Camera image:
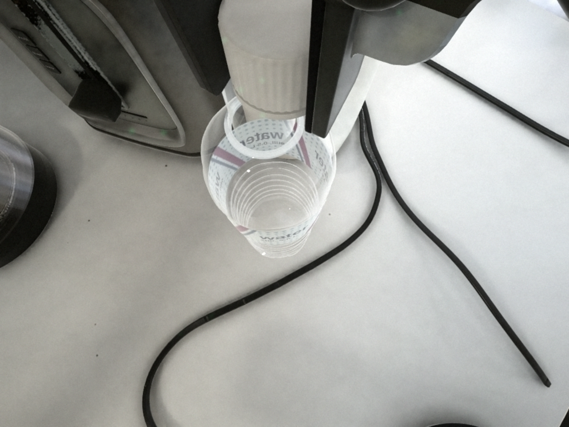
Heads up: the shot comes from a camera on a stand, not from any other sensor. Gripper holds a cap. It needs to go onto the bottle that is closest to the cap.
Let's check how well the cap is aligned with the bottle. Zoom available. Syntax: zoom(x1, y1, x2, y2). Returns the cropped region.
zoom(180, 0, 370, 190)
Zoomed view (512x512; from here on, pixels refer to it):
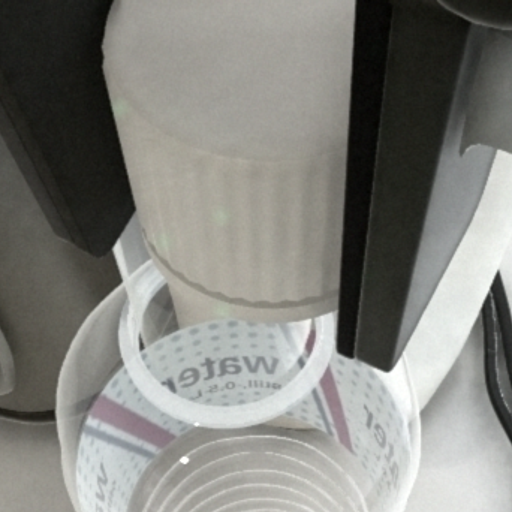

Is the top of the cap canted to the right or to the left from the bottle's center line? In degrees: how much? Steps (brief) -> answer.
Bottom at (273, 210)
10 mm back along its center line: (271, 121)
If it were straight, that would be at (271, 122)
The difference has a component of 0.6 px to the right
At about 11.14 px/mm, that's 0.6 / 11.14 = 0.1 mm
Its top leans asin(0.1 / 10) = 1° that way, so its bottom points to the left
=> Right, 1°

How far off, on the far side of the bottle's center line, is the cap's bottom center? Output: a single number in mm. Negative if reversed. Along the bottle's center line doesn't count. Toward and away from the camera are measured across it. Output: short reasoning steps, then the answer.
Bottom at (273, 210), bottle at (214, 232)
Gap along the axis ≈ 3.7 mm
Pushed straight on, it lands at (273, 237)
Its miss has a component of 9.2 px nearer to the camera
Scale that way ≈ 7.52 px/mm
Offset = 9.2 / 7.52 = 1.2 mm
=> -1.2

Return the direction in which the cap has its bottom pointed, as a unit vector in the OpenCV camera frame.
[0.00, 0.29, 0.96]

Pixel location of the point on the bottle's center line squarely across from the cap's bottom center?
(211, 205)
